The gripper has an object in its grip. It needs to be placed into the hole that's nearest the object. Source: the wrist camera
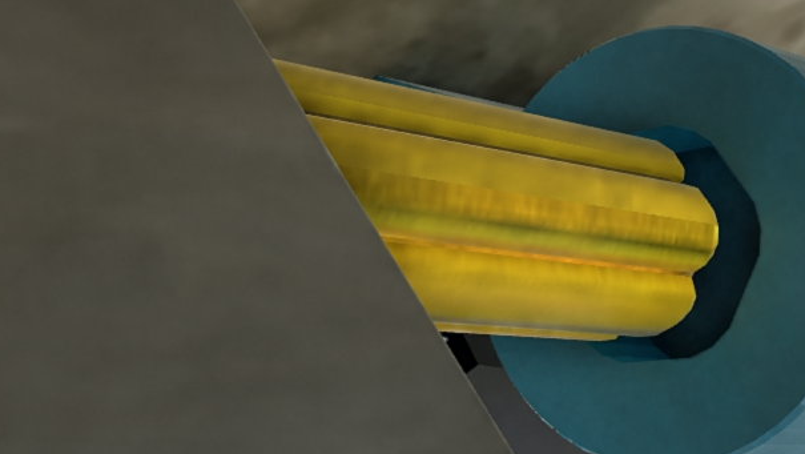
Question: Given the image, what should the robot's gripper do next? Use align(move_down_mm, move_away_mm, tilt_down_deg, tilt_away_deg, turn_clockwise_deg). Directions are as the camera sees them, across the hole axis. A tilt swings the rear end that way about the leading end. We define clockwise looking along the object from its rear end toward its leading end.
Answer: align(0.1, -0.1, 0, -1, 0)

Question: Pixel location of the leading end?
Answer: [638, 242]

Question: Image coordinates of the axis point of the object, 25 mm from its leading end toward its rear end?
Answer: [432, 213]

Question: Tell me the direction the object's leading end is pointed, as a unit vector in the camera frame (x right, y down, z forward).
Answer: [0.78, 0.11, 0.61]

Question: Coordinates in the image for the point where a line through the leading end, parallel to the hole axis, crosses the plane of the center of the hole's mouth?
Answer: [644, 243]
